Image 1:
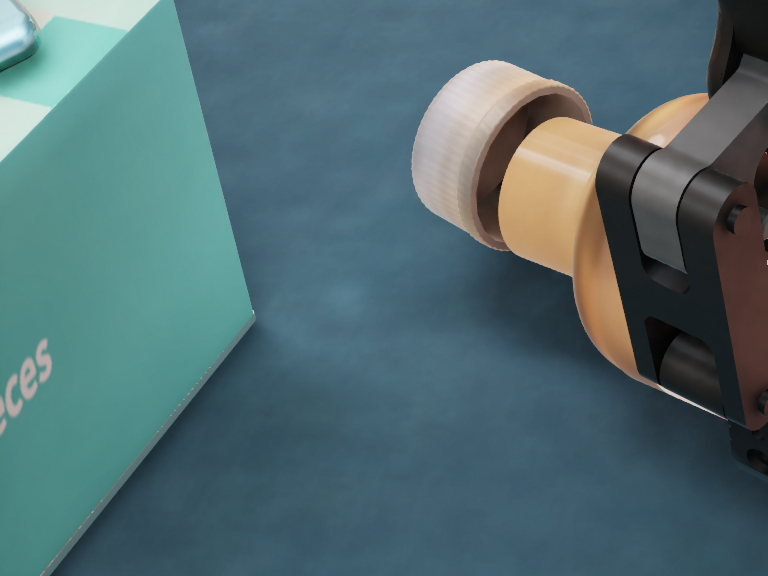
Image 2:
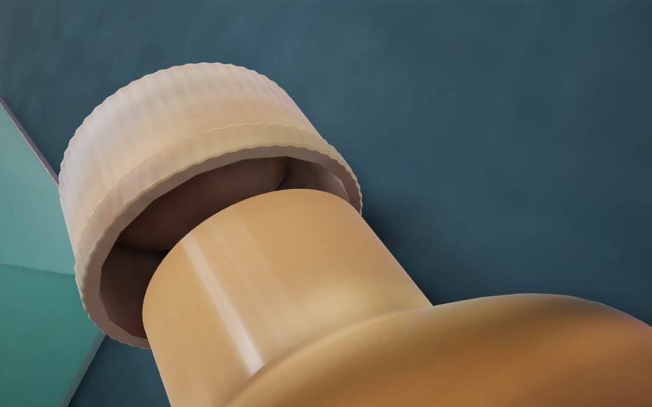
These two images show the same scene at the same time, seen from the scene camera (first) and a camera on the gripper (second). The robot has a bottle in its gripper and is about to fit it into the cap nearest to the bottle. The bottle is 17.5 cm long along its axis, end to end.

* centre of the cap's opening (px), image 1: (532, 169)
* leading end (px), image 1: (547, 188)
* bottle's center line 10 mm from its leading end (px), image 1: (580, 200)
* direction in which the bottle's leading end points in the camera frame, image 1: [-0.71, -0.30, 0.63]
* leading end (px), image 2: (263, 285)
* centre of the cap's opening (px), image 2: (235, 259)
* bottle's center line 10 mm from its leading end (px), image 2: (292, 338)
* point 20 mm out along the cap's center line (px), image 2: (295, 377)
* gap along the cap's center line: 4 mm
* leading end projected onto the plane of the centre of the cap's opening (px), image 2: (252, 264)
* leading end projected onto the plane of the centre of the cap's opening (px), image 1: (534, 181)
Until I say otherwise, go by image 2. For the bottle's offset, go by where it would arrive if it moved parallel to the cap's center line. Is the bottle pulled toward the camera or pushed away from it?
pushed
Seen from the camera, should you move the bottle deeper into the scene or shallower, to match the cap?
Shallower
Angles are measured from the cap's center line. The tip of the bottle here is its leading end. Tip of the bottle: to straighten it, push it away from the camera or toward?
Toward
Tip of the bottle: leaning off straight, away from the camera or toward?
Away
